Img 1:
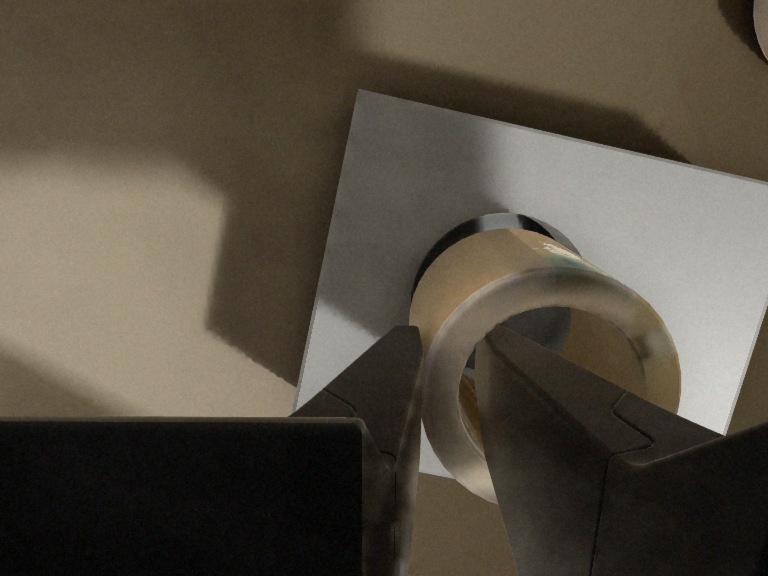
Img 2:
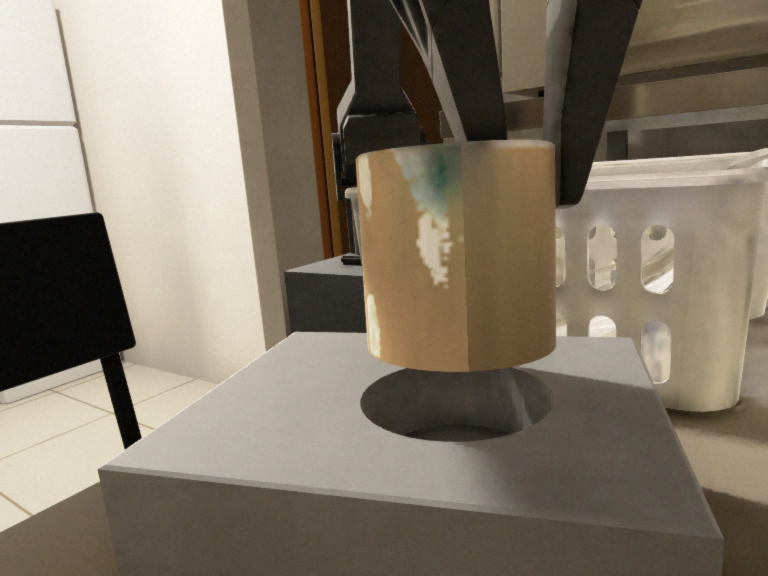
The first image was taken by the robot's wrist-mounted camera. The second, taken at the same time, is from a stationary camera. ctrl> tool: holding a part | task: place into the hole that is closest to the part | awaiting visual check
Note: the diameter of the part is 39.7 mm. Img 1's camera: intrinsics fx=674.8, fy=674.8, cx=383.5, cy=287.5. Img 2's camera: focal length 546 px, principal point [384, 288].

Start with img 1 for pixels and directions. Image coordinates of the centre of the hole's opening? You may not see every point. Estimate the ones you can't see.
[502, 304]
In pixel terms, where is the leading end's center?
[504, 322]
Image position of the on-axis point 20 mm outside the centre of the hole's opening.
[521, 325]
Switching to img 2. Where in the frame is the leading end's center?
[459, 342]
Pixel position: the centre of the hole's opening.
[454, 394]
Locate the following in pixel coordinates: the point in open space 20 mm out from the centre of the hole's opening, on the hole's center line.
[450, 306]
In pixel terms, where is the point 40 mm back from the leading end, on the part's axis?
[452, 152]
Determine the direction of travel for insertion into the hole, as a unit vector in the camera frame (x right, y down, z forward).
[0.07, 0.97, 0.22]
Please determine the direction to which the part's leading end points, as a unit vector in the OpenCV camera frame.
[0.06, 0.98, 0.16]
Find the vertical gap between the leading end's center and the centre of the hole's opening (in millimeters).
11.5 mm
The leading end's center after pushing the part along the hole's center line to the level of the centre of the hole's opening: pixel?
[462, 391]
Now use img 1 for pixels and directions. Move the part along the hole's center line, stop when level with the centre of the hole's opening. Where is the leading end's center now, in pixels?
[494, 311]
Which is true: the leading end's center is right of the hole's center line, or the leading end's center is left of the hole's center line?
Left
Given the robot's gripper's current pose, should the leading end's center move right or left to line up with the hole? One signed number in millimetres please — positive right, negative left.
1.7
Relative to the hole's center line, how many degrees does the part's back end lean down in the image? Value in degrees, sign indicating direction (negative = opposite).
3
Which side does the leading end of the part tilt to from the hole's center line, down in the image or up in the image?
Up
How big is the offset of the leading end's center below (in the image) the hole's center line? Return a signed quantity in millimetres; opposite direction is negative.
1.5
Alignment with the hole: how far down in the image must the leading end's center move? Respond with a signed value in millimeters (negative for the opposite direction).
-1.5
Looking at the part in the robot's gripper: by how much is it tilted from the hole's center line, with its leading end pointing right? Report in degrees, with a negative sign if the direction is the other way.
1
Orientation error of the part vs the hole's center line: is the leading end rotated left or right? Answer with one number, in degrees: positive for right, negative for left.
1
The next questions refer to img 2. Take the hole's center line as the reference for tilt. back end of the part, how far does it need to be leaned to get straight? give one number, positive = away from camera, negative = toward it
-3°
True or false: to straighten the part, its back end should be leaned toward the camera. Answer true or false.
true
